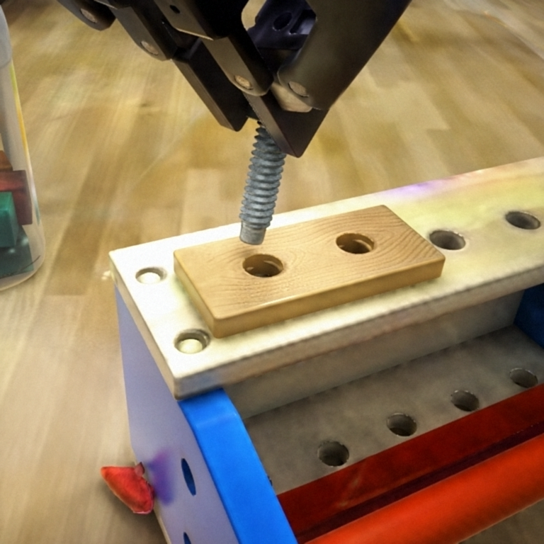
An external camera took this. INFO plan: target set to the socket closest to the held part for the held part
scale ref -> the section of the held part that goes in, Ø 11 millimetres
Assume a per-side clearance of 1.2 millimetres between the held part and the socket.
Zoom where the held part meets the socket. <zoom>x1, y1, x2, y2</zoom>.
<zoom>140, 140, 310, 310</zoom>
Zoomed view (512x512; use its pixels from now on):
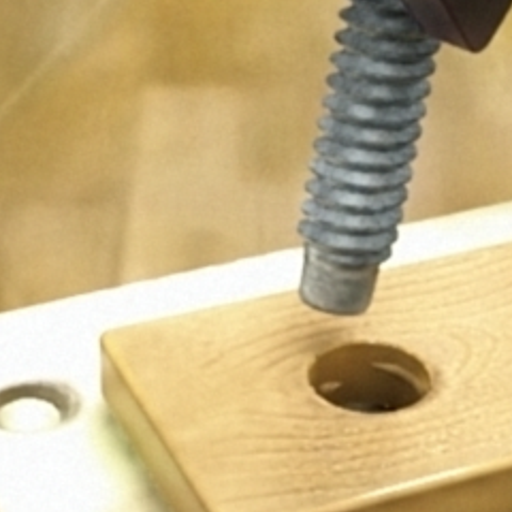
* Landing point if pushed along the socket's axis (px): (331, 337)
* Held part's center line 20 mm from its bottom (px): (367, 135)
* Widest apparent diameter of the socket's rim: 121 px
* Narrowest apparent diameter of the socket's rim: 71 px
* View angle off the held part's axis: 68°
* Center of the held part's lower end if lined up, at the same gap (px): (372, 340)
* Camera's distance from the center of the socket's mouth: 22.1 cm
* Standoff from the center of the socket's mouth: 4.7 mm
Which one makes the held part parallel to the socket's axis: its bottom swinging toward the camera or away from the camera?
Away
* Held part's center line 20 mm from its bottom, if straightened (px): (340, 147)
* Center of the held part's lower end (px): (333, 303)
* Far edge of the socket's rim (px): (371, 340)
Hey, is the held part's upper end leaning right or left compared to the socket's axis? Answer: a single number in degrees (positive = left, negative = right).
-8
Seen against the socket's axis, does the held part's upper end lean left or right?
Right
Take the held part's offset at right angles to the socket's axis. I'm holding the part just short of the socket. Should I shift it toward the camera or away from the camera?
I should shift it toward the camera.
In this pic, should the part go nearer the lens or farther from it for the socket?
Nearer
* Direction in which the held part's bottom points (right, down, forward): [-0.20, 0.89, 0.41]
